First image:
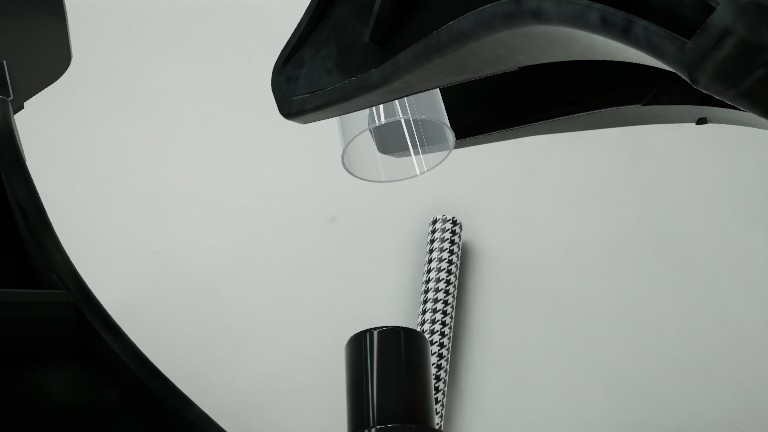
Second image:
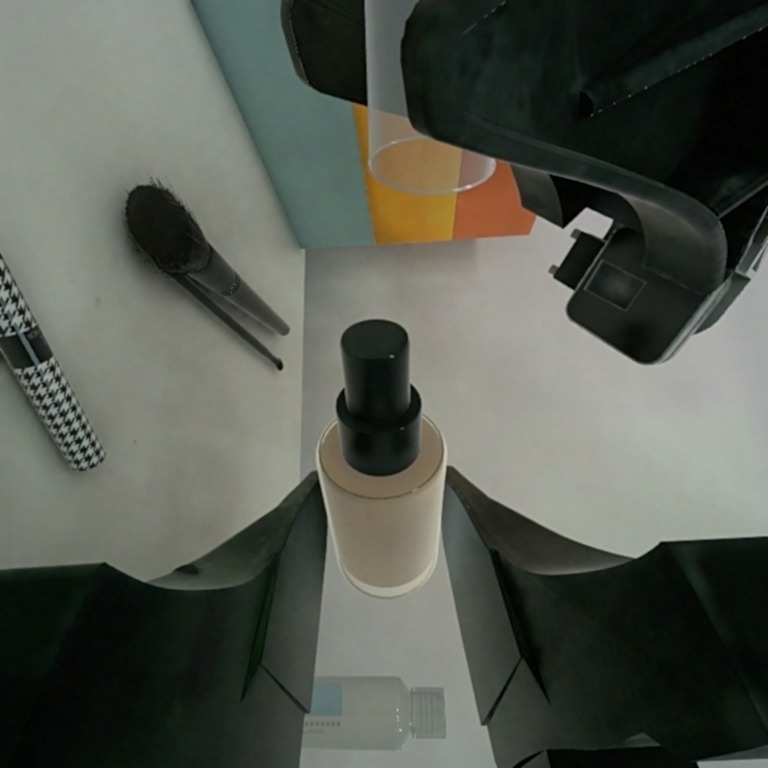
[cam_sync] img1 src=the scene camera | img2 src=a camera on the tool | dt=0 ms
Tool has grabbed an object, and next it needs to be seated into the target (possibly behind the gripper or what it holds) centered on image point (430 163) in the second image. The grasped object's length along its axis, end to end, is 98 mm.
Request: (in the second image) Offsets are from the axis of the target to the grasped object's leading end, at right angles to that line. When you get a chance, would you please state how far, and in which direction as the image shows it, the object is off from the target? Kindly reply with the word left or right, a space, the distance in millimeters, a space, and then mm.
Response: left 11 mm

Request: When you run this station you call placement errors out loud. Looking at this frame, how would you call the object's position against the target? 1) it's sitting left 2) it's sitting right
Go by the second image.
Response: 1

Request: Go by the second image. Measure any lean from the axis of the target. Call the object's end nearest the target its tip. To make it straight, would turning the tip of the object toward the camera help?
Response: Yes

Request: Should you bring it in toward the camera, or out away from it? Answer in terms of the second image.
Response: Out away from it

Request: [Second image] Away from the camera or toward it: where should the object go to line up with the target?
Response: Away from it
